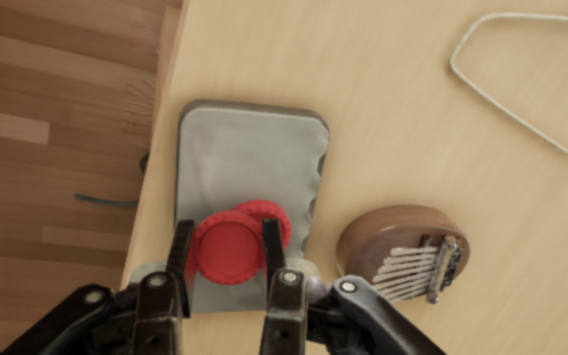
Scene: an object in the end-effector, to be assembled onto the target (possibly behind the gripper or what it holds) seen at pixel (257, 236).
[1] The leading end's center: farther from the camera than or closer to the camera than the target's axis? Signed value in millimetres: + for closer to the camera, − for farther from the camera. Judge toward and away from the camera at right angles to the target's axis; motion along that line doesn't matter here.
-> +3.2
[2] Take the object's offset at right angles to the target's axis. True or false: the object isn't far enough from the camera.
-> True
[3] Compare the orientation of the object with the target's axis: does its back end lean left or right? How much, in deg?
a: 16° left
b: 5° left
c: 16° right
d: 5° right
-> b
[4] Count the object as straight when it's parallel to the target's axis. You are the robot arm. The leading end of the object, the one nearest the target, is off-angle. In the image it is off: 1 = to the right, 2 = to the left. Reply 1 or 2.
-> 1
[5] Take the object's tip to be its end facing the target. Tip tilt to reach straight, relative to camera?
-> 18° toward the camera.
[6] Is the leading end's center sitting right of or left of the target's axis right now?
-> left
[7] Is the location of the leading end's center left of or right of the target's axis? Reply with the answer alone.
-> left
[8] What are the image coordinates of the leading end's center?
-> [229, 245]
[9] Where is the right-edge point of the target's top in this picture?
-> [292, 228]
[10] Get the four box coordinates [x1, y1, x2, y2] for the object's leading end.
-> [192, 210, 266, 279]
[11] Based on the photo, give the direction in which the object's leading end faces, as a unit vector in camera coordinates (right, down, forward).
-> [-0.08, -0.23, 0.97]
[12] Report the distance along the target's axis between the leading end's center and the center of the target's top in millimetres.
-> 5.3 mm
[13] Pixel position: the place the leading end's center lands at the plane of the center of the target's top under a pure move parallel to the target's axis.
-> [228, 237]
